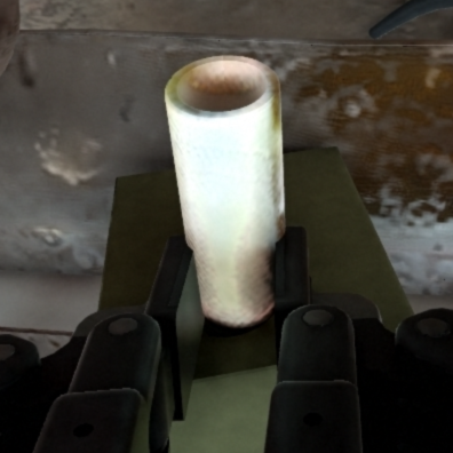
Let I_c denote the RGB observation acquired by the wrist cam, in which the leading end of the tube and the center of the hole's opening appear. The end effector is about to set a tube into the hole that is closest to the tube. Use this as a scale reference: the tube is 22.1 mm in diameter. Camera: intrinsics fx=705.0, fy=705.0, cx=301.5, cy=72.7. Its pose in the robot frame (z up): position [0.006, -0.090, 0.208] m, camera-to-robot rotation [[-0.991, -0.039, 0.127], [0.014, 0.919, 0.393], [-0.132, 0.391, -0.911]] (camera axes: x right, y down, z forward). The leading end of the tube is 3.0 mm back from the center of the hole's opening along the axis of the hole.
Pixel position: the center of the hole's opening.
(230, 300)
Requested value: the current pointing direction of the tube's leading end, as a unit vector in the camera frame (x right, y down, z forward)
[0.01, 0.83, 0.55]
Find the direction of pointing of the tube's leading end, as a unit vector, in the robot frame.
[0.03, 0.98, -0.18]
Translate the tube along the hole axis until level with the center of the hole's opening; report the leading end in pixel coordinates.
(242, 299)
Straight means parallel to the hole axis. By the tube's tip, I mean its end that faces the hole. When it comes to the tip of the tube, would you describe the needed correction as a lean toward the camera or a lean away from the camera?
Toward
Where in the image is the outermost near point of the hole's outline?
(234, 336)
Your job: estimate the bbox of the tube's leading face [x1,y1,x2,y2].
[194, 254, 287, 329]
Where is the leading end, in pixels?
(241, 289)
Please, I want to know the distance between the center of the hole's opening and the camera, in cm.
17.9 cm
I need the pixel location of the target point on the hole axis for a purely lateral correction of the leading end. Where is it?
(229, 290)
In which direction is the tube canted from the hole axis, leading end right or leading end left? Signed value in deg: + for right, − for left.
-1.0
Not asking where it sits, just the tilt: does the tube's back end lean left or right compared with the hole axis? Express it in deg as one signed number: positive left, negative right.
-1.0
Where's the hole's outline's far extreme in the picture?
(226, 269)
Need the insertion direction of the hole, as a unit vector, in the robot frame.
[-0.05, 1.00, 0.00]
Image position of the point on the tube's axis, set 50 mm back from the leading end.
(226, 124)
